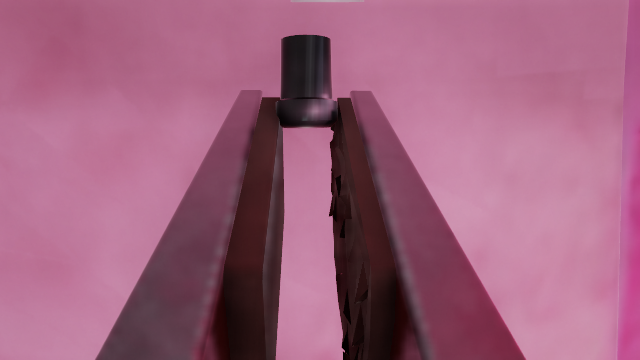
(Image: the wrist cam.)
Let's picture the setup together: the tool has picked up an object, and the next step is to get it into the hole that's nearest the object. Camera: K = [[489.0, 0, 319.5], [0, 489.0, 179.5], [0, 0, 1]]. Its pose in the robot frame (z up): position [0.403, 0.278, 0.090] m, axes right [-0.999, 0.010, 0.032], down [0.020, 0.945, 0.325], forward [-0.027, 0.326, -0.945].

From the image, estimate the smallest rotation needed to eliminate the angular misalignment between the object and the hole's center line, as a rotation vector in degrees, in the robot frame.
[-17, 0, 0]
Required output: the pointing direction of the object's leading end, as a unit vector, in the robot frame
[-0.01, -0.96, -0.27]
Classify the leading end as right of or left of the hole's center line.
Left
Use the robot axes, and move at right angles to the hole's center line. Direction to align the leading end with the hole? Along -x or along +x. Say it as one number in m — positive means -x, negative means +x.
0.003
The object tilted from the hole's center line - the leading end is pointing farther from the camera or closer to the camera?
Farther
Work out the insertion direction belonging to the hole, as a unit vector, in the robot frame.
[-0.01, -1.00, 0.03]
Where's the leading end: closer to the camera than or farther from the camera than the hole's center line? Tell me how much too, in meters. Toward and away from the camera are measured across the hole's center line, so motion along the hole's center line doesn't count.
Can't tell exactly from this view: probably between 0.014 m closer and 0.009 m farther. A closer look or another angle would help.
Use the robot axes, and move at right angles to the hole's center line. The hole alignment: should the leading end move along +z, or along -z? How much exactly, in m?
Hard to tell from this view: probably between 0.007 m -z and 0.005 m +z. A closer look or another angle would help.
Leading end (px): (305, 40)
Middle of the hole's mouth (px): (327, 1)
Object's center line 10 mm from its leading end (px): (306, 112)
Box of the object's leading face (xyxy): [280, 34, 331, 45]
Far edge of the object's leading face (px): (306, 45)
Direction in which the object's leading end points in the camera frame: [-0.01, -1.00, -0.06]
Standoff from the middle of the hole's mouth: 0.005 m
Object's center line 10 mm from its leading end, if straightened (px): (306, 111)
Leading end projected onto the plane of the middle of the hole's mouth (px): (305, 1)
